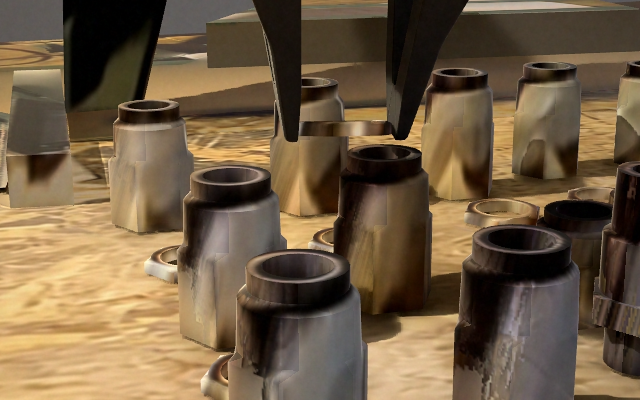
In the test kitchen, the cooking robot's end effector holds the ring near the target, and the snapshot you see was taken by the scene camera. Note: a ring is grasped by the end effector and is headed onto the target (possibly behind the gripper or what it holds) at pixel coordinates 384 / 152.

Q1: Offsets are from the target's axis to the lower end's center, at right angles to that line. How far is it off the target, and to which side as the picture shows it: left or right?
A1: 11.3 mm to the left

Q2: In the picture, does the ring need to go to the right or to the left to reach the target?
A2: It needs to go to the right.

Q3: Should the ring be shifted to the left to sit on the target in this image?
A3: No

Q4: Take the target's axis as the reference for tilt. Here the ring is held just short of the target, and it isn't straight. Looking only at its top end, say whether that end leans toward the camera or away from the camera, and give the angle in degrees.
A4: Away from the camera, 12°

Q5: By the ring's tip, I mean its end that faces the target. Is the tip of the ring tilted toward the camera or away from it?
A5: toward

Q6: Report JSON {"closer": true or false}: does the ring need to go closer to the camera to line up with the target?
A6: {"closer": true}

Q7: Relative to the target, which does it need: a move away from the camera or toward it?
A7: toward
